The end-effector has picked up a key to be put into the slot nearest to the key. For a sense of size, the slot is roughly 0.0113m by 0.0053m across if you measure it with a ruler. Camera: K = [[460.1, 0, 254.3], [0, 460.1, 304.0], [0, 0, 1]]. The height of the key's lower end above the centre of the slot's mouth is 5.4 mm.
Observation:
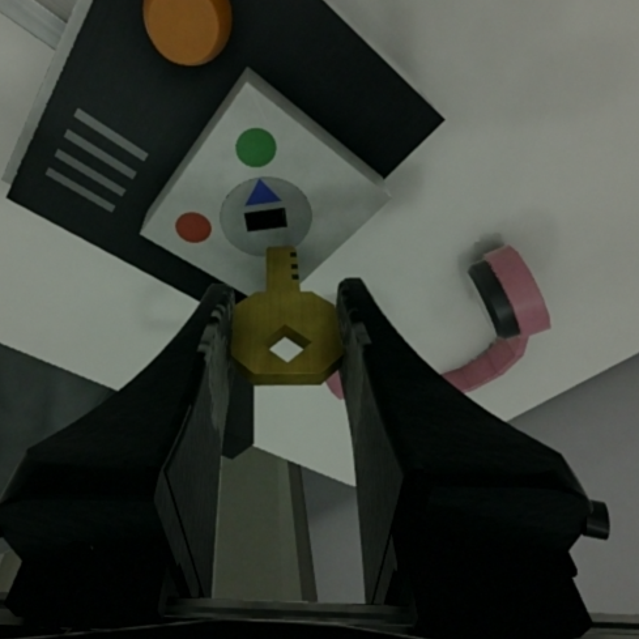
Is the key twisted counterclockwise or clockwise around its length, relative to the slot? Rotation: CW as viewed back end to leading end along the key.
Clockwise
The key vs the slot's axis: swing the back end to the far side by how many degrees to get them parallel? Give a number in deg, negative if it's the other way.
-1
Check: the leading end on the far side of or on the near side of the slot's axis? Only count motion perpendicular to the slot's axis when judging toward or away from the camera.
Far side
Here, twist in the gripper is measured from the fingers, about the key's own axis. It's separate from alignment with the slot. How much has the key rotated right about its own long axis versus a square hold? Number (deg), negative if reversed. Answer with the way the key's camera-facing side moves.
2
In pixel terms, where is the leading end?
(280,248)
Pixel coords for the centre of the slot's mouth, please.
(265,219)
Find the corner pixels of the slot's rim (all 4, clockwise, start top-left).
(246,214), (283,209), (285,225), (249,230)
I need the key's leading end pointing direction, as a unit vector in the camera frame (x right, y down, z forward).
[0.01, -0.68, 0.74]
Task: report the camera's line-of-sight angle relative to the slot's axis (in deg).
32 degrees
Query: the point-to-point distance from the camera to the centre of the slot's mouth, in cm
15.2 cm
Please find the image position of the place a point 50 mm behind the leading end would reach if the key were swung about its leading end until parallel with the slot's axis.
(288,366)
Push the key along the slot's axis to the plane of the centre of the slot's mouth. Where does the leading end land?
(279,239)
